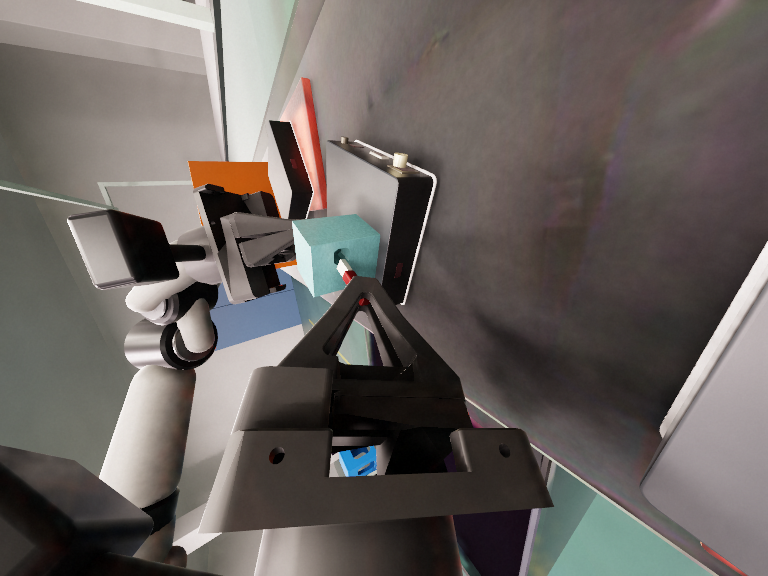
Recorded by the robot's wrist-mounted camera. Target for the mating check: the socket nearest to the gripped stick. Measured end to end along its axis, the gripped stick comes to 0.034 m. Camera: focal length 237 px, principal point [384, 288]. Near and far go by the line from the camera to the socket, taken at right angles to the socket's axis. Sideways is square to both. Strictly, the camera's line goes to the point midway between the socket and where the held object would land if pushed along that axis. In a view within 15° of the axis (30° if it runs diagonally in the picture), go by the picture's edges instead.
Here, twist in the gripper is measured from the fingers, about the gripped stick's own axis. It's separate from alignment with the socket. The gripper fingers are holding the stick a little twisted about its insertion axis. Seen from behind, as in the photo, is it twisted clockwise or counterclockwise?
Clockwise
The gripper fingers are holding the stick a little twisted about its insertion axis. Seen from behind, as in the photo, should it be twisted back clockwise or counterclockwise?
Counterclockwise
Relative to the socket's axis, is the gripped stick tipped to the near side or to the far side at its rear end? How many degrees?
Far side, 9.5°
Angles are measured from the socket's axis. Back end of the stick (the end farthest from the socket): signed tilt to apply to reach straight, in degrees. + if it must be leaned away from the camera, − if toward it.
-9.5°
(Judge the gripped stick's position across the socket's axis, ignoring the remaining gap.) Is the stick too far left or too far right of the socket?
left
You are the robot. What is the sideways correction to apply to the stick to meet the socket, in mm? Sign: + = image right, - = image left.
+3.4 mm
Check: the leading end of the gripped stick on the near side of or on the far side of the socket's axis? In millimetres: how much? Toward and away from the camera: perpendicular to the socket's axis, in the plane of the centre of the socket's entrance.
Far side, 2.9 mm
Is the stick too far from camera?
Yes
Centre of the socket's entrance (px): [341, 256]
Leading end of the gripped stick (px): [340, 263]
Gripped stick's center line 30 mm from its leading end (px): [363, 297]
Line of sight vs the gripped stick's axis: 50.1°
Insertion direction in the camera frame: [-0.53, -0.58, 0.62]
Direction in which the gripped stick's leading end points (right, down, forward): [-0.53, -0.69, 0.49]
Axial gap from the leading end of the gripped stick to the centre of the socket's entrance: 1.2 mm
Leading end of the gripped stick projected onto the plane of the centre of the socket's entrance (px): [339, 262]
